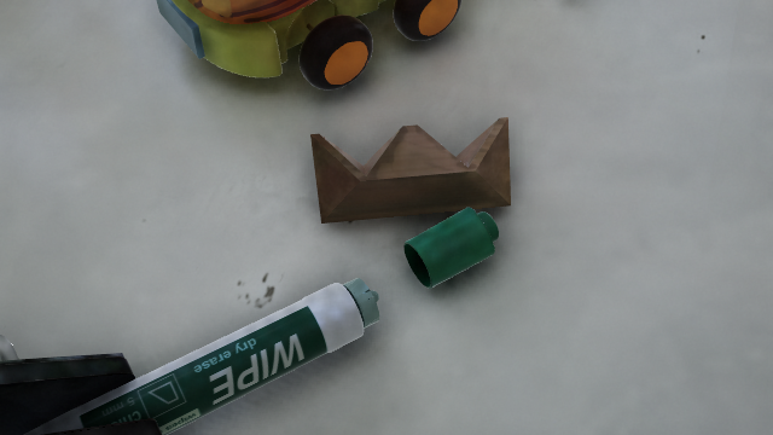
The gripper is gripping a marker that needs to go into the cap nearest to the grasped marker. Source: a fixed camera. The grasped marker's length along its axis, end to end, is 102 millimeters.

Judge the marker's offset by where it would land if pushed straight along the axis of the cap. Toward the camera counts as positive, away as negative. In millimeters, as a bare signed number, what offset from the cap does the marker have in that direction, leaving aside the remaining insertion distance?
4
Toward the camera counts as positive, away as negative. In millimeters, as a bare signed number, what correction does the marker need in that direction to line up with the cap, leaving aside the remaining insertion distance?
-4
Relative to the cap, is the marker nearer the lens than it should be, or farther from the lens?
Nearer
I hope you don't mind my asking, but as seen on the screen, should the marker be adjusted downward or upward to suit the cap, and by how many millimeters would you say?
Upward, 2 mm
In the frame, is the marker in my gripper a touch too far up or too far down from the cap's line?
down
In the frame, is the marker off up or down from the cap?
down
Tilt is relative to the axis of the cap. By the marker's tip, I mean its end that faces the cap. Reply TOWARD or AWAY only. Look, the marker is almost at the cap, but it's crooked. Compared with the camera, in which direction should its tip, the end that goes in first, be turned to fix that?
TOWARD
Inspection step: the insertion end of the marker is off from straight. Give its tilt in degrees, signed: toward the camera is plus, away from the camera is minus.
-4°
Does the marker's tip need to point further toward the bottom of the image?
No
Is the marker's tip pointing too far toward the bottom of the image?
Yes
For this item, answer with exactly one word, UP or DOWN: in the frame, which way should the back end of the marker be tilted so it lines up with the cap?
DOWN
